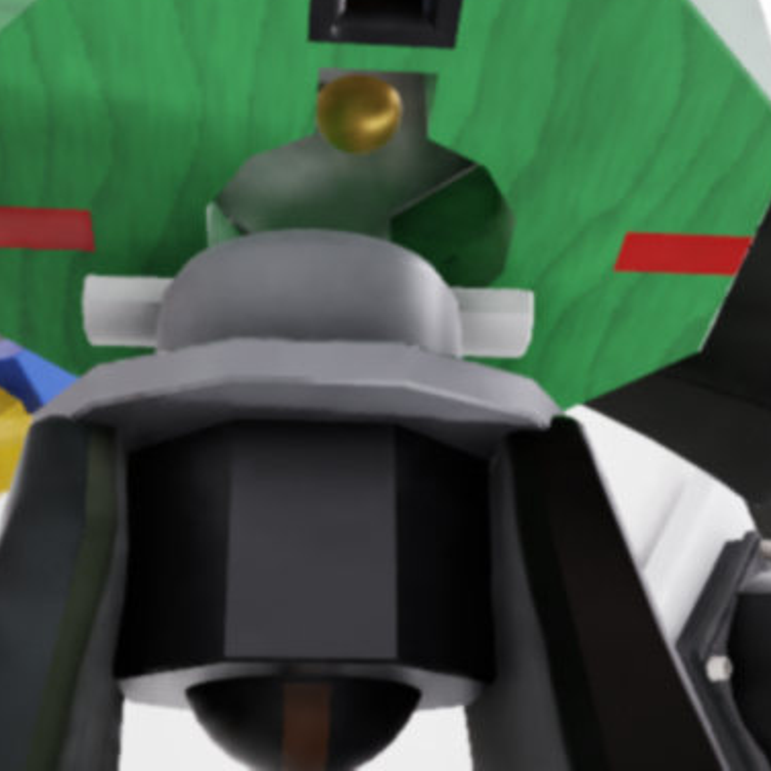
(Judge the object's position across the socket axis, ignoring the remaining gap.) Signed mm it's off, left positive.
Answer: 4.2 mm
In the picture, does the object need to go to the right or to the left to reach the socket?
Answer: It needs to go to the right.
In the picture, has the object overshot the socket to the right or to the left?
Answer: It has overshot to the left.
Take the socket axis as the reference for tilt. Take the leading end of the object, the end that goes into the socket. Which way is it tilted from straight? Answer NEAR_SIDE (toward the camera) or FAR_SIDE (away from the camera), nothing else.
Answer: NEAR_SIDE
